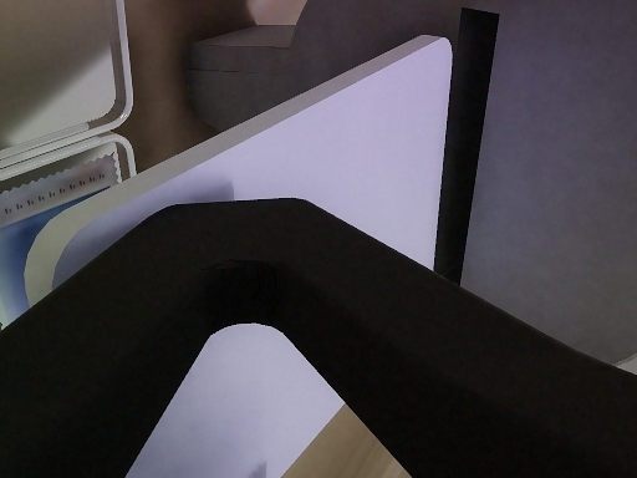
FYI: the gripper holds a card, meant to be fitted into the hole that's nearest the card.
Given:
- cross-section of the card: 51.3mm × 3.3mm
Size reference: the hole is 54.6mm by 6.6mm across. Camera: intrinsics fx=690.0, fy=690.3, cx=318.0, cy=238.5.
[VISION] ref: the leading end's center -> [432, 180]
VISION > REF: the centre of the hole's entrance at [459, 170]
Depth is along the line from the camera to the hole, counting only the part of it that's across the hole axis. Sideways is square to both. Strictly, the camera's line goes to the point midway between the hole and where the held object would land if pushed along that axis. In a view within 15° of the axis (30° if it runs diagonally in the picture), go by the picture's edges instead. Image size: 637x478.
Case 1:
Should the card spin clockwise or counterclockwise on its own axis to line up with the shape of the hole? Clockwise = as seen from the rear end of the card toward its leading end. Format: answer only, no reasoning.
Clockwise

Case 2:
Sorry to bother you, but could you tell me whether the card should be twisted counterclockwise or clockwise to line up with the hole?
Clockwise

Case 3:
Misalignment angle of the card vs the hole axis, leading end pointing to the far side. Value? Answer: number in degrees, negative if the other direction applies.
+5

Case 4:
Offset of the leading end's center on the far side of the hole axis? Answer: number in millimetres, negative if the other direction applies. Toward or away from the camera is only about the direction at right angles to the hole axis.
+2.1

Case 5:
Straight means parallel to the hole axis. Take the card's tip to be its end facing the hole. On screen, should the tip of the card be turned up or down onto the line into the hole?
down

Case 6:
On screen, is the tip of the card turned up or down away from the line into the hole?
up
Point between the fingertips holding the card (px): [256, 376]
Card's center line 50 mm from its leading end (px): [255, 332]
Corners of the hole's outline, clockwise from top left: [461, 7], [499, 14], [457, 302], [428, 289]
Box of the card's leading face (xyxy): [414, 38, 454, 297]
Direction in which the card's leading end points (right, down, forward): [0.55, -0.43, 0.72]
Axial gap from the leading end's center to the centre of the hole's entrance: 5.2 mm
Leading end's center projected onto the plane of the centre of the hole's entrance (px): [447, 170]
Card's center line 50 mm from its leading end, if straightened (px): [220, 316]
